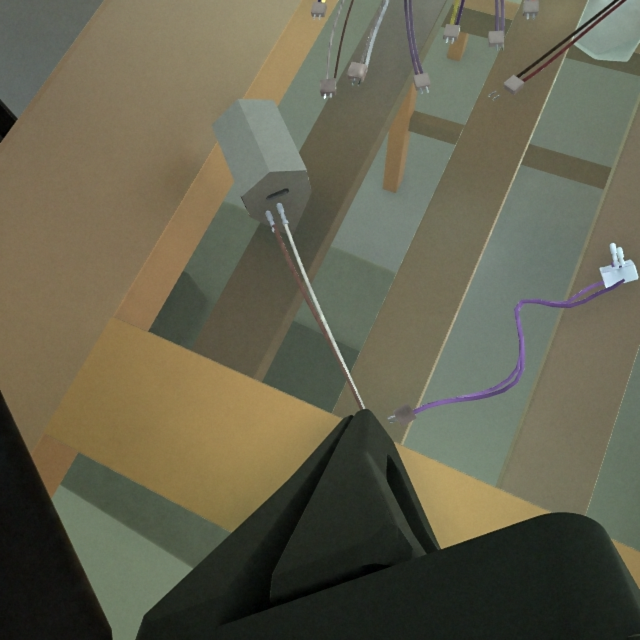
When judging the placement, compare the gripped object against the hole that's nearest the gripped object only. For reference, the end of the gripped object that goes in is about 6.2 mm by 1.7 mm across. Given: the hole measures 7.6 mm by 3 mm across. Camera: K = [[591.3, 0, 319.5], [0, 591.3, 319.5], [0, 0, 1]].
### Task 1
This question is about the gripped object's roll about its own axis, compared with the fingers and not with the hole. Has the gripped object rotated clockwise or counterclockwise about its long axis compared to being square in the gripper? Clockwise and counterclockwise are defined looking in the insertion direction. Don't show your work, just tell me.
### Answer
Counterclockwise

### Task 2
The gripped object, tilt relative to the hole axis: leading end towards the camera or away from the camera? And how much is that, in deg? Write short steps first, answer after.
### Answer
If it were straight, the gripped object would be seen about 57° from end-on
It's seen about 61° from end-on
Its tail end leans 61 - 57 = 4° away from the camera, so its leading end points towards the camera
Answer: Towards, 4°

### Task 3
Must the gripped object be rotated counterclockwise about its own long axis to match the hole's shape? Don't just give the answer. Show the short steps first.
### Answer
Across its leading end, its midline runs from [265, 212] to [279, 201]
Matched to the hole, that would run from [263, 211] to [282, 203]
So it's rolled about 31° counterclockwise
Answer: No
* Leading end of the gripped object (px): [272, 207]
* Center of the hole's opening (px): [277, 194]
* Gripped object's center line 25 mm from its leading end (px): [302, 277]
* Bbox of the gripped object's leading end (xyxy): [265, 201, 280, 212]
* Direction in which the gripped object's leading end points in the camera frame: [-0.37, -0.88, 0.29]
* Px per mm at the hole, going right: 3.2
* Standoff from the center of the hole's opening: 3.5 mm
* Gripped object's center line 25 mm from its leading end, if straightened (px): [301, 274]
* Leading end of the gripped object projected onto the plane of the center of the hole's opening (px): [268, 198]
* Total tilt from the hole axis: 4°
